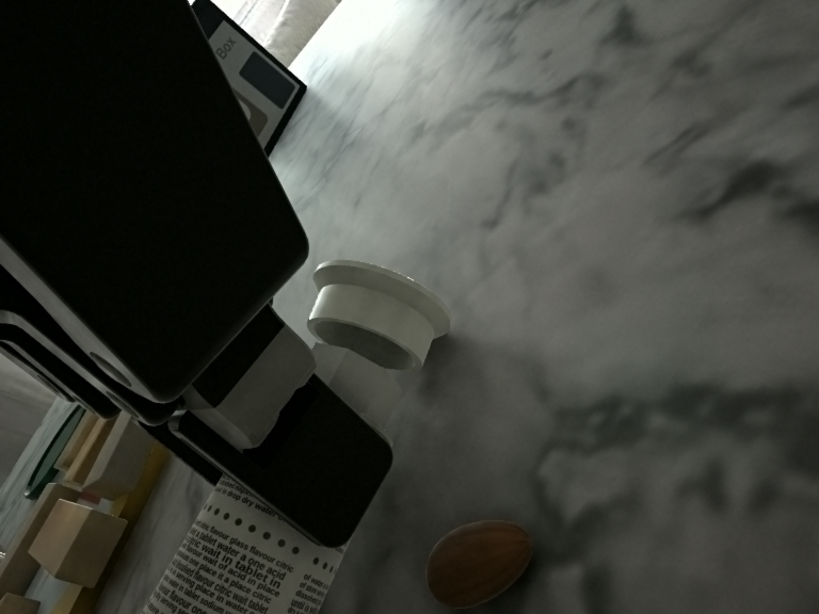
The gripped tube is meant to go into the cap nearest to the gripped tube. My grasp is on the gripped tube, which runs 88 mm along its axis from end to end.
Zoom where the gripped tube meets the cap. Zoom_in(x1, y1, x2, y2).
zoom_in(0, 114, 500, 614)
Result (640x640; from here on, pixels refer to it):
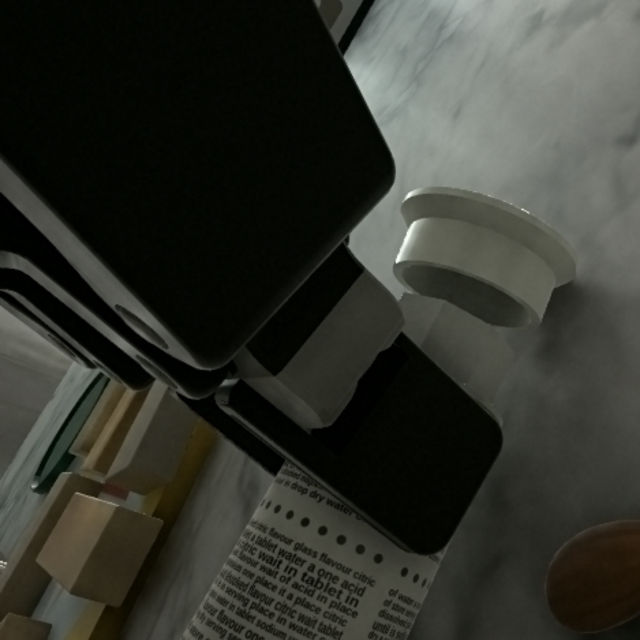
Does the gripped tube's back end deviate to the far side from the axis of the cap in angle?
no
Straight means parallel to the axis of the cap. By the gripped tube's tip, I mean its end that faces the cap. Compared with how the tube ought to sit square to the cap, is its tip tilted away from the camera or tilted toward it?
Away from the camera
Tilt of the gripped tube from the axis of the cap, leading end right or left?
right
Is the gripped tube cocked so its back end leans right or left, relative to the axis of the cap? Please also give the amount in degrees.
left, 6°
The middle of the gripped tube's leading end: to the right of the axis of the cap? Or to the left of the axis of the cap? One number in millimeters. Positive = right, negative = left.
0
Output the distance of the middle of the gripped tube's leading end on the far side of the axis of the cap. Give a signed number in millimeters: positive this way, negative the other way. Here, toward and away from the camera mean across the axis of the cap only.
0
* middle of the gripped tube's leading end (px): (454, 329)
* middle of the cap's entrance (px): (466, 298)
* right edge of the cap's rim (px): (530, 323)
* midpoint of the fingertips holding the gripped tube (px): (411, 486)
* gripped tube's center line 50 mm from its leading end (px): (303, 618)
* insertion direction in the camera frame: [0.32, -0.87, 0.37]
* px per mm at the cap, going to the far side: 1.6
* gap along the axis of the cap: 6 mm
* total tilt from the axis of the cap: 7°
